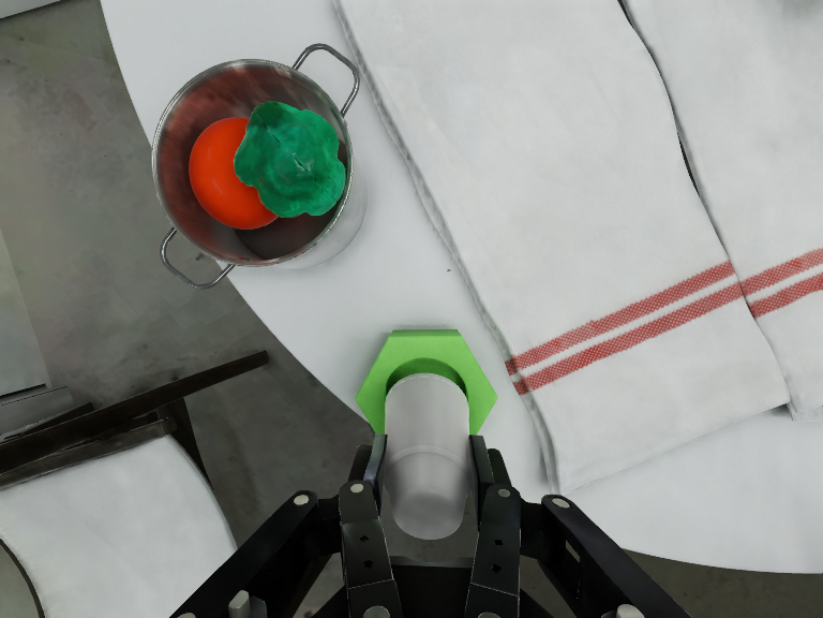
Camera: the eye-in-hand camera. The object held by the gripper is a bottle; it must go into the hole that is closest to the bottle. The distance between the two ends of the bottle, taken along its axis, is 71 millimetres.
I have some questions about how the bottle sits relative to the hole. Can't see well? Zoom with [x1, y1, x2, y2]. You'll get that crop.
[340, 330, 560, 550]
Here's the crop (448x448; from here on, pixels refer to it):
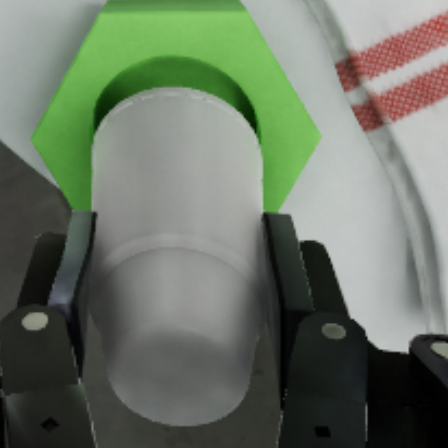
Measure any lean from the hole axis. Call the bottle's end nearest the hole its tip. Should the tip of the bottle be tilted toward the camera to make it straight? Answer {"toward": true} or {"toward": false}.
{"toward": false}
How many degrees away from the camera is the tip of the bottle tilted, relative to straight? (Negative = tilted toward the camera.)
-15°
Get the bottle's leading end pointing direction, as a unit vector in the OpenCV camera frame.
[0.03, -0.32, 0.95]
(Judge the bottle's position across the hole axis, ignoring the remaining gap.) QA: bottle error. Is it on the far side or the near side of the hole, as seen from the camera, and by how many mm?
Far side, 3.7 mm
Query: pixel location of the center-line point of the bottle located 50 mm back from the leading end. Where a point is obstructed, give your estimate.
(178, 292)
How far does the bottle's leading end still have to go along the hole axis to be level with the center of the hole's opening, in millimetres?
7.4 mm
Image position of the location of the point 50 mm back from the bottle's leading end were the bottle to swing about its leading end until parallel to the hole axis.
(179, 235)
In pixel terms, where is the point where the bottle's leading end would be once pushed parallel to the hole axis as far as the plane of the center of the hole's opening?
(176, 151)
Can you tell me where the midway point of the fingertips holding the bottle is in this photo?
(178, 239)
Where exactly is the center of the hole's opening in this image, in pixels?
(175, 138)
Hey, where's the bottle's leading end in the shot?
(176, 160)
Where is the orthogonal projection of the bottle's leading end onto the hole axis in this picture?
(175, 146)
